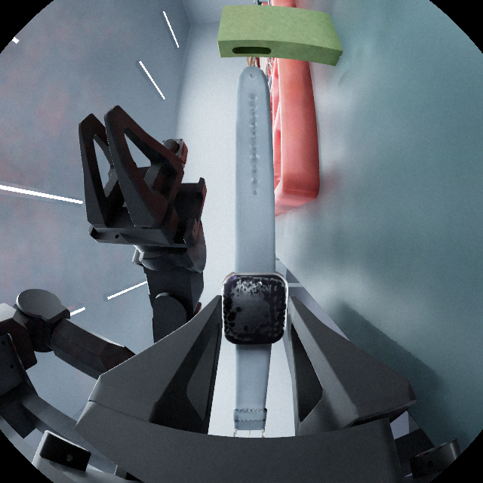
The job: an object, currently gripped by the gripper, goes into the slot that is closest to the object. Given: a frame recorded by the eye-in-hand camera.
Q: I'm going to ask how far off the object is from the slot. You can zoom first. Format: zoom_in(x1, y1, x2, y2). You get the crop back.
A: zoom_in(190, 20, 320, 150)
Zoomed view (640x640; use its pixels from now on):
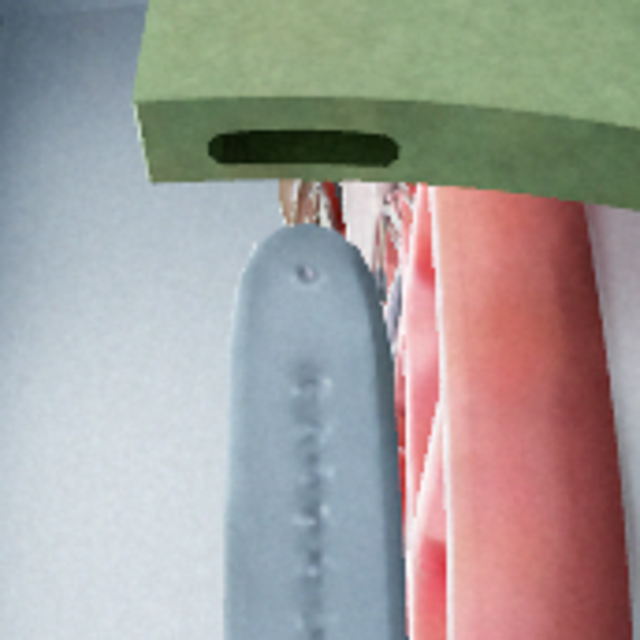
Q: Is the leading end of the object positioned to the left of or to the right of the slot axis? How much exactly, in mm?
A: 0 mm
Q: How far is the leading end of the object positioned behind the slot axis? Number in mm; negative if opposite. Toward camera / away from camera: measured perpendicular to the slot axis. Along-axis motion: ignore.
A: 11
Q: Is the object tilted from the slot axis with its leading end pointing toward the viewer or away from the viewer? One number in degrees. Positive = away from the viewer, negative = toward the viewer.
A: 1
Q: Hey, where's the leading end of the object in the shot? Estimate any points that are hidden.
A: [306, 228]
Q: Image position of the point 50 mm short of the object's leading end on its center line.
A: [312, 520]
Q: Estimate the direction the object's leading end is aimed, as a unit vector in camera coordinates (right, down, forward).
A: [0.00, -1.00, -0.03]
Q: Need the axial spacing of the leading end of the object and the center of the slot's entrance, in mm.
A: 6 mm
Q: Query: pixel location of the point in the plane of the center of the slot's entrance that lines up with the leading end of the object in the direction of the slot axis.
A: [306, 202]
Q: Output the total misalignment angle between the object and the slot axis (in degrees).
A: 2 degrees
